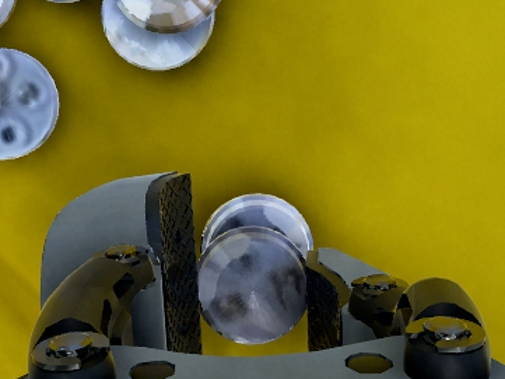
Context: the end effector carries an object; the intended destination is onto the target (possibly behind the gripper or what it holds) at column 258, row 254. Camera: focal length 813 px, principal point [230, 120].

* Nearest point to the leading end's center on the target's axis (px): [258, 259]
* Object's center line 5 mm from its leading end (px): [252, 288]
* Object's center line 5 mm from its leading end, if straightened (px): [252, 289]
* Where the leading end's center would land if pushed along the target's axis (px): [251, 278]
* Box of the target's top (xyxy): [206, 205, 308, 304]
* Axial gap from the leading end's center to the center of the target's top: 3.7 mm
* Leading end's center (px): [251, 282]
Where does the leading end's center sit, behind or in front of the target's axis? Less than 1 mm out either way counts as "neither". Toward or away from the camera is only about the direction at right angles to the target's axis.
Behind
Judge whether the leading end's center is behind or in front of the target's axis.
Behind
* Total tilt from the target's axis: 3 degrees
